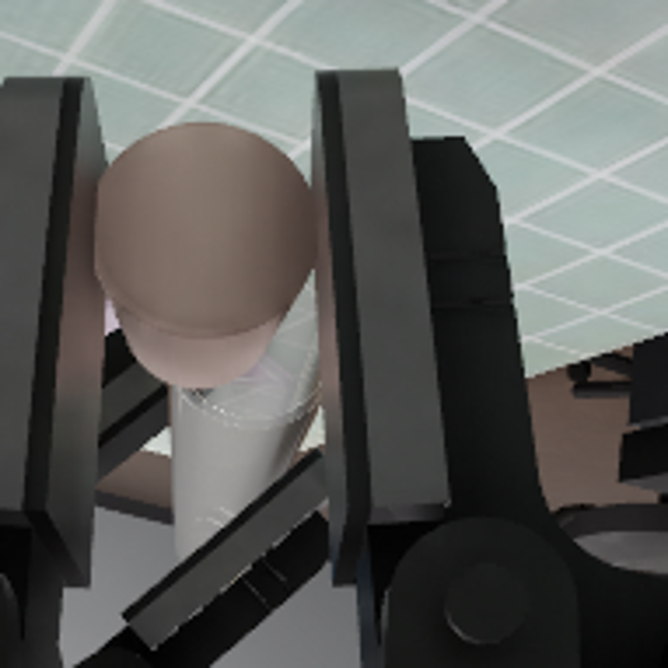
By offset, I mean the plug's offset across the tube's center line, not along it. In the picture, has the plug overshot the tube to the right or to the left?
It has overshot to the left.
